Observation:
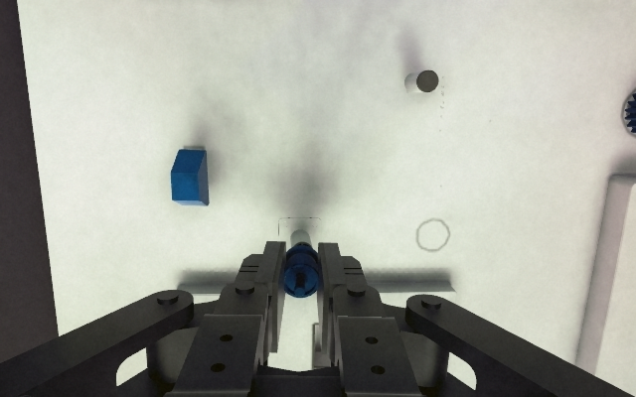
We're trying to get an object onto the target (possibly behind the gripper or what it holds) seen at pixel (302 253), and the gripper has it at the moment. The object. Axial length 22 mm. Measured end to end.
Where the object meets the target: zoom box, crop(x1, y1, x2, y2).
crop(250, 230, 350, 330)
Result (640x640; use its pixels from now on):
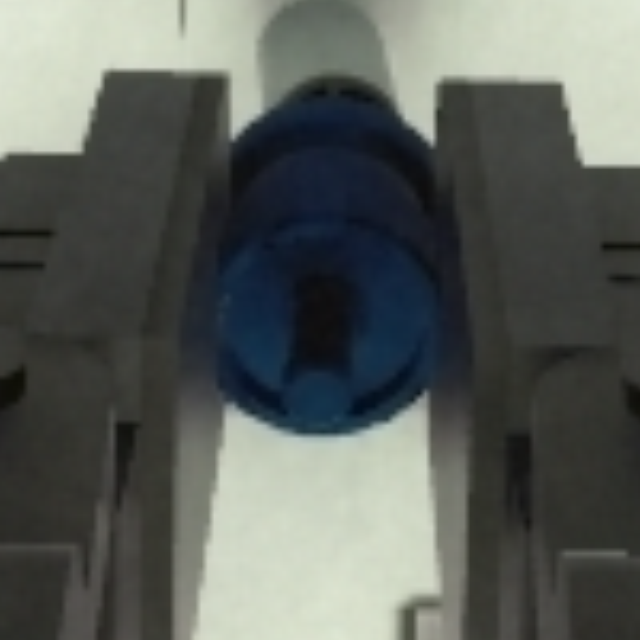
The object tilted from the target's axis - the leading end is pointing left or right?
right
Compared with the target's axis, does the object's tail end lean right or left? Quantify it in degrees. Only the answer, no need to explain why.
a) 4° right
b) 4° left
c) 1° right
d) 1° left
b
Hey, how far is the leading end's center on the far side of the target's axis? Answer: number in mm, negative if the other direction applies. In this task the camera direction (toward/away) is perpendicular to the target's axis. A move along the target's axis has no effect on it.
2.6
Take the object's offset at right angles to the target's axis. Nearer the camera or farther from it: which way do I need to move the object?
Nearer the camera.
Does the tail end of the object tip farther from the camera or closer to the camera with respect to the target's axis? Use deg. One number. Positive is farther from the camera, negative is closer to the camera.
4
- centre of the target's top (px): (336, 149)
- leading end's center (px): (331, 202)
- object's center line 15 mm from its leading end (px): (326, 325)
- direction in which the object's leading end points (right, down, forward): [-0.02, -0.30, 0.95]
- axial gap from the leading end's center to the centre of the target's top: 1.5 mm
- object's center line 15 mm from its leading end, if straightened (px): (342, 307)
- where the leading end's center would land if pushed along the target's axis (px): (330, 192)
